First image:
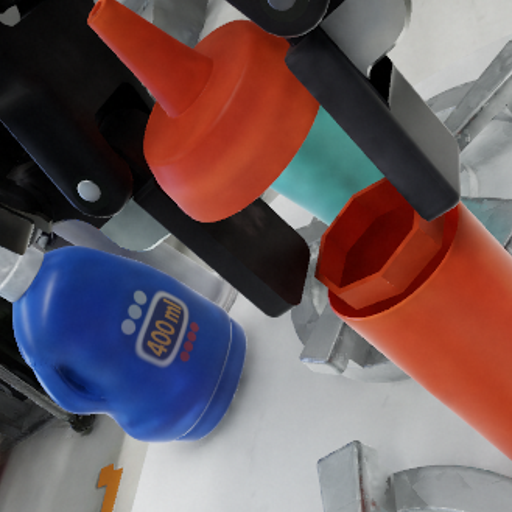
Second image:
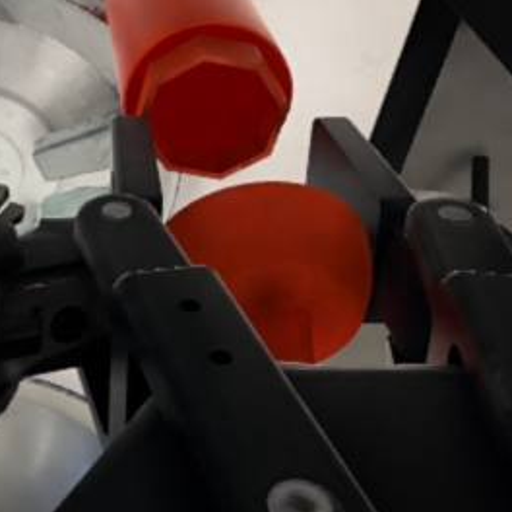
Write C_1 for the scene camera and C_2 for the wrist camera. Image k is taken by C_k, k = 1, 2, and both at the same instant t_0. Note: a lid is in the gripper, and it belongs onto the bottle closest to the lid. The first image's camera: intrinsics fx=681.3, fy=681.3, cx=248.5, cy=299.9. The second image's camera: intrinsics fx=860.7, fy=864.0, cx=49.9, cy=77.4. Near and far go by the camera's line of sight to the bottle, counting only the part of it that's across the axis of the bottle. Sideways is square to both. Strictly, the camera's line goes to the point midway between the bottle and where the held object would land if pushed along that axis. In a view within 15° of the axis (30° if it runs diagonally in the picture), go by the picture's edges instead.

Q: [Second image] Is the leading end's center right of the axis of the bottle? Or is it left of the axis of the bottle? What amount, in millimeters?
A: right, 1.7 mm
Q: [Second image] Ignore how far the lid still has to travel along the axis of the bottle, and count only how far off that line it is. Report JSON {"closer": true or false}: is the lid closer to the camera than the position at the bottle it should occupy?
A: {"closer": false}
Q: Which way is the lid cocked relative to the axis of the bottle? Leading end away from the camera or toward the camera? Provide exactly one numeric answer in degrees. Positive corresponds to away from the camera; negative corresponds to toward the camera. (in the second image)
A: -8
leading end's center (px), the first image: (249, 134)
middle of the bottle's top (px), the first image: (365, 232)
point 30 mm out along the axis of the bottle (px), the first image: (258, 145)
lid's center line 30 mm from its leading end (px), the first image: (104, 27)
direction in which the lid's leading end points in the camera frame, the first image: [0.73, 0.40, 0.56]
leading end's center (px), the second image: (255, 258)
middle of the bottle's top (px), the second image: (212, 119)
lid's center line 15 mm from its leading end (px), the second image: (272, 336)
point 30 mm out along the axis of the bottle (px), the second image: (235, 219)
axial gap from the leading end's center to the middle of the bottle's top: 34.6 mm
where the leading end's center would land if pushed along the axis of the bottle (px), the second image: (225, 138)
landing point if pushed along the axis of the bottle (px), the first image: (378, 239)
